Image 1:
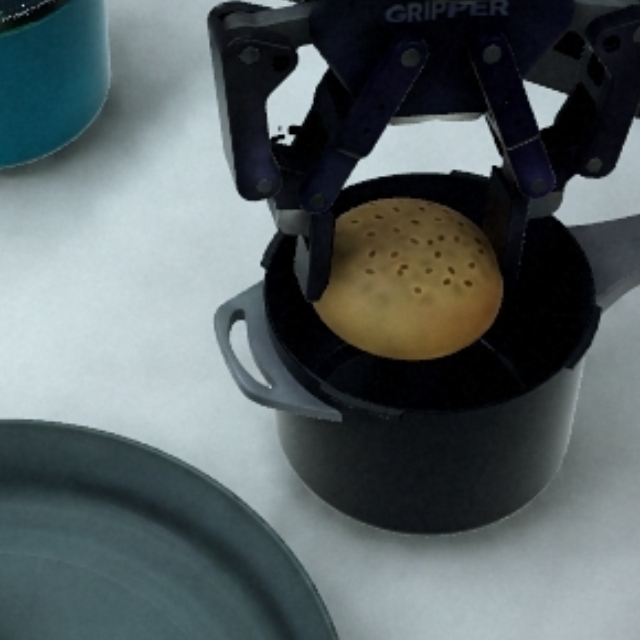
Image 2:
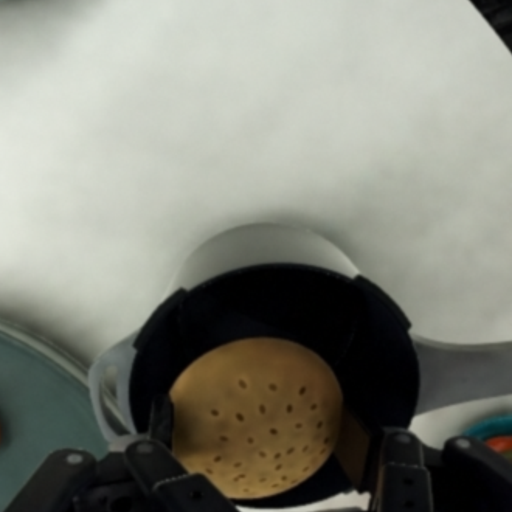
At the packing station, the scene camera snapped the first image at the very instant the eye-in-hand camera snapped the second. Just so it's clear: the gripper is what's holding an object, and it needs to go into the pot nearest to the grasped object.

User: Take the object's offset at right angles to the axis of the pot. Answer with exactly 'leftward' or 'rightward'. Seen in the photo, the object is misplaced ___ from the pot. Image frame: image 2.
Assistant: leftward

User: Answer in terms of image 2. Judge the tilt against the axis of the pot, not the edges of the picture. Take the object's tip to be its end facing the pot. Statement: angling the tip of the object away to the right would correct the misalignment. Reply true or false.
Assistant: true

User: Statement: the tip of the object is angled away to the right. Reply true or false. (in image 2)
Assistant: false

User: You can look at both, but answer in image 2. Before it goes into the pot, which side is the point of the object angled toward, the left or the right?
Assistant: It's angled toward the left.
